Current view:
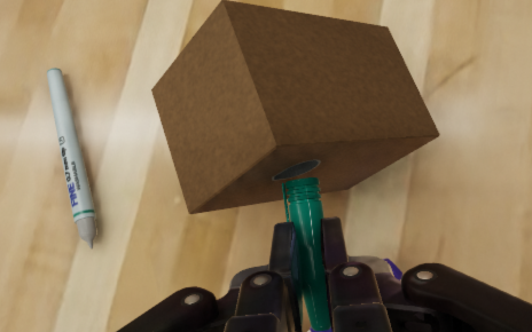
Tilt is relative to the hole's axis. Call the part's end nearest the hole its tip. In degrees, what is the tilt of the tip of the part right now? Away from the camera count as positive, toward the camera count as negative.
-9°
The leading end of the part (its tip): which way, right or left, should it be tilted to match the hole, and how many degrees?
Left, 12°
